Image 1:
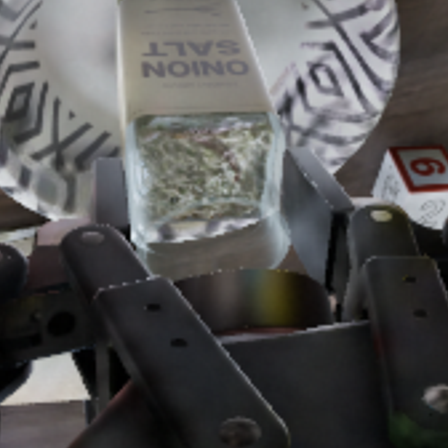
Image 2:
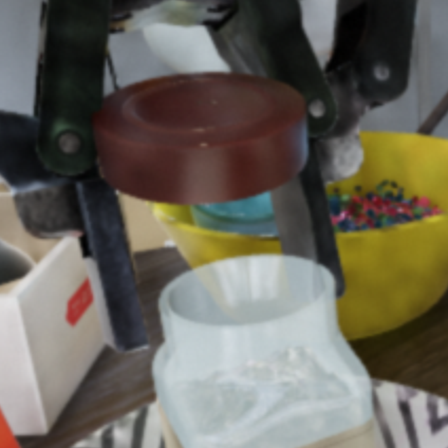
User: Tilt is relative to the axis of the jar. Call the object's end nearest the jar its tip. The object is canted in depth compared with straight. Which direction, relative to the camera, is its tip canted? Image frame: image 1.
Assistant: Toward the camera

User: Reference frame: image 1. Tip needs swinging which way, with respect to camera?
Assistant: Away from the camera.

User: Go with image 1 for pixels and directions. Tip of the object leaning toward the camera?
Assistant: Yes

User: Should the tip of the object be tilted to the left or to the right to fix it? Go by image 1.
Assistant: The tip should be tilted to the left.

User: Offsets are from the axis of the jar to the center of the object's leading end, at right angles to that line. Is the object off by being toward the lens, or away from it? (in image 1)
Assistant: Toward the lens, 11 mm.

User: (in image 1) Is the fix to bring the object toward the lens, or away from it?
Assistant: Away from the lens, 11 mm.
